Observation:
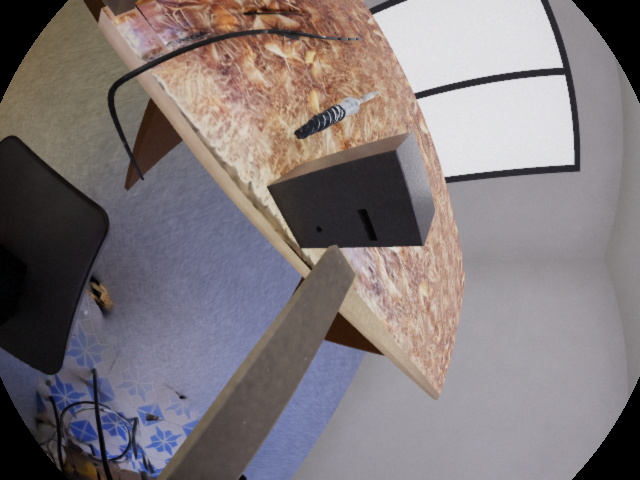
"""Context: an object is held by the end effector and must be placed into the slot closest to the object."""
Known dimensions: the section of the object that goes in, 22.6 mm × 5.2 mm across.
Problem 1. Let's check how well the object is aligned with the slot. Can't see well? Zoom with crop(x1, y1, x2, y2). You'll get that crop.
crop(220, 160, 440, 380)
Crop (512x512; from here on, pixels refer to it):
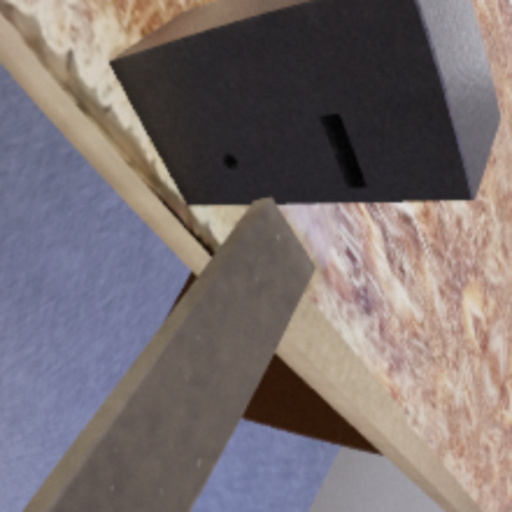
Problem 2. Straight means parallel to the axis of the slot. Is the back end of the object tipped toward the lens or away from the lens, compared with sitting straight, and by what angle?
Toward the lens, 4°
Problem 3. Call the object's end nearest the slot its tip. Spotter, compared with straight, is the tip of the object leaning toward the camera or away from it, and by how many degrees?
Away from the camera, 4°
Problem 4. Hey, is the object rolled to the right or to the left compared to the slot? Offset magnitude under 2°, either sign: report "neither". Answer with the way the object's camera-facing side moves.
Left
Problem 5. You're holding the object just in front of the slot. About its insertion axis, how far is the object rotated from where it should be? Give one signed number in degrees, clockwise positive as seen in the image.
-8°
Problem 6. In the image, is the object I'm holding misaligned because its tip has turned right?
No
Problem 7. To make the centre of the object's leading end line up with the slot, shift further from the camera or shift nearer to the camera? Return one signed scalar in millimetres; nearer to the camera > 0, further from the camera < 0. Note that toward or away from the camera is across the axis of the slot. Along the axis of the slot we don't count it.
0.1
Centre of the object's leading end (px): (285, 234)
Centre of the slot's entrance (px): (343, 152)
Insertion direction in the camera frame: [0.52, -0.59, 0.62]
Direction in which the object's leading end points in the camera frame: [0.44, -0.58, 0.68]
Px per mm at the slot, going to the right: 3.7
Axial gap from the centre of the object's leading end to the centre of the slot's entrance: 34.6 mm
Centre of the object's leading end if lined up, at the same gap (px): (286, 234)
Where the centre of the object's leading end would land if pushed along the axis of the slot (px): (343, 152)
